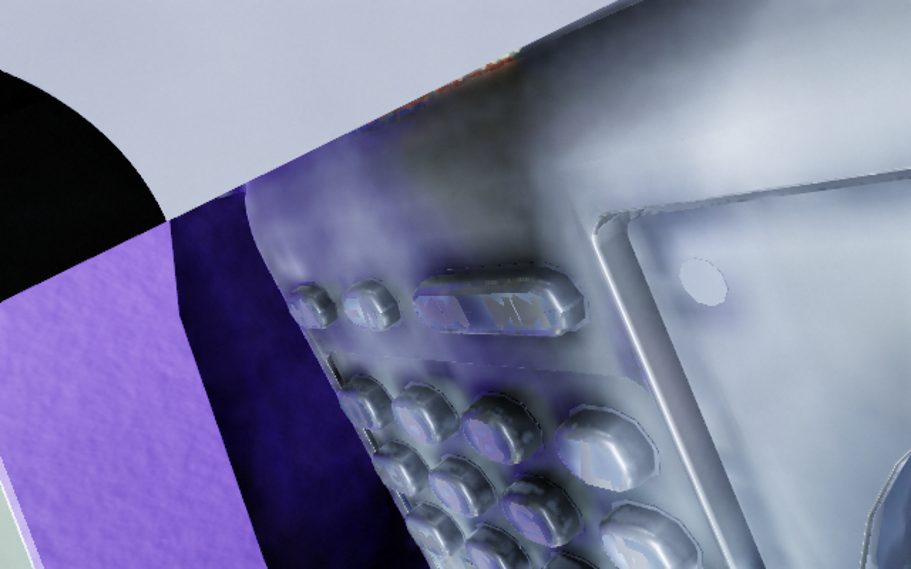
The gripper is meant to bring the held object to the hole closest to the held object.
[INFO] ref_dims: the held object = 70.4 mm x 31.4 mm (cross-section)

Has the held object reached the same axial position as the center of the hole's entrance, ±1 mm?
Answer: No
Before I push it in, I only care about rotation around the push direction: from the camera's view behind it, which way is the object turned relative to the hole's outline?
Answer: Counterclockwise
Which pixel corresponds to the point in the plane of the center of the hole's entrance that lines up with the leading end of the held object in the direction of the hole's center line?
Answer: (390, 382)
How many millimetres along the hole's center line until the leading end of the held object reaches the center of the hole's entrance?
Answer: 15 mm
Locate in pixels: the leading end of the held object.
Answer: (447, 389)
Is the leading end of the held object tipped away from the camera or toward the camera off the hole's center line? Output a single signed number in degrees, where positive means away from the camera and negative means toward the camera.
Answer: -1
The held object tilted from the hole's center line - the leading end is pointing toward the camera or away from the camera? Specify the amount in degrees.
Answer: Toward, 1 deg
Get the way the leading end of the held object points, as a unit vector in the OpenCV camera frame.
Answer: [-0.55, 0.03, 0.83]
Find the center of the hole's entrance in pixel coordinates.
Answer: (354, 430)
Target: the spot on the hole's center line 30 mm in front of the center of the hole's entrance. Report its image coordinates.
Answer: (479, 462)
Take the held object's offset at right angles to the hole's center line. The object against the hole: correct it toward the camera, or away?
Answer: toward the camera
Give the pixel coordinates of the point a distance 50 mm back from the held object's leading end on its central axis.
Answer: (820, 439)
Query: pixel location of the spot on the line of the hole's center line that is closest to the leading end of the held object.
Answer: (408, 444)
